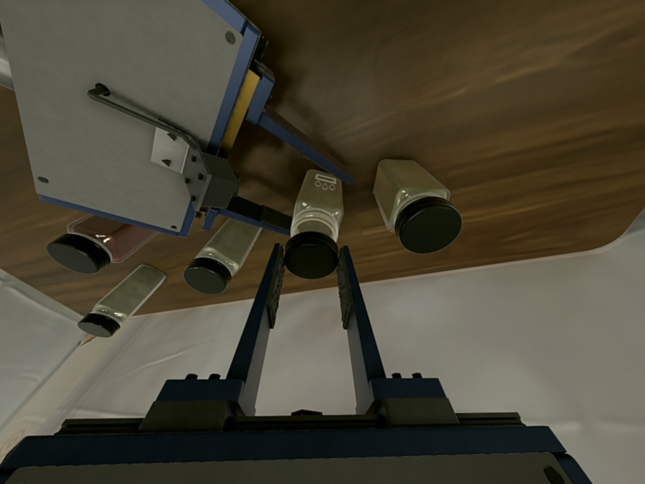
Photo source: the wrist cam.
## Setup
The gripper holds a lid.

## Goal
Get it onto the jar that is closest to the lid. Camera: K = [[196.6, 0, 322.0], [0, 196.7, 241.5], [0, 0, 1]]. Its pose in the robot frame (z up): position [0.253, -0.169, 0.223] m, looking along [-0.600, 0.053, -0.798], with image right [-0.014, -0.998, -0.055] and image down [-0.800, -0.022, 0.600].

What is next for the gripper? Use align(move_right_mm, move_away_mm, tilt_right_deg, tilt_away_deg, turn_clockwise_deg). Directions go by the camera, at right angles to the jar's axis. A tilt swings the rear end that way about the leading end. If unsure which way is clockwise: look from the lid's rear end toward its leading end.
align(-0.2, -9.0, -4, -5, 0)
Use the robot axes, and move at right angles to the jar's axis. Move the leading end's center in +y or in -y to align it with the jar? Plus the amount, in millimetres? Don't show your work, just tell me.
-y, 1.3 mm
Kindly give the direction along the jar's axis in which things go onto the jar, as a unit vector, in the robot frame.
[0.00, 0.00, -1.00]
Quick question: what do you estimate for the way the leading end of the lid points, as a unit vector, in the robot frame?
[0.09, 0.06, -0.99]
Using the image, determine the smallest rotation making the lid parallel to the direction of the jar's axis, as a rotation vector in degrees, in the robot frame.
[-3, 5, 0]
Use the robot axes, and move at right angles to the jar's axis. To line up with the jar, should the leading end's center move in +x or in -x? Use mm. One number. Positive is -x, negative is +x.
-8.9
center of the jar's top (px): (313, 238)
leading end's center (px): (311, 251)
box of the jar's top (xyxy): [290, 217, 336, 255]
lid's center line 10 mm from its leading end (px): (311, 260)
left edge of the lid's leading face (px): (284, 248)
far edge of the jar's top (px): (310, 255)
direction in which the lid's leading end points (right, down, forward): [0.00, -0.67, 0.74]
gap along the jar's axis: 5.4 mm
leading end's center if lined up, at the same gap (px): (312, 242)
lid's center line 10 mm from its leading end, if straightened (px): (310, 260)
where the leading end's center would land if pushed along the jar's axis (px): (312, 247)
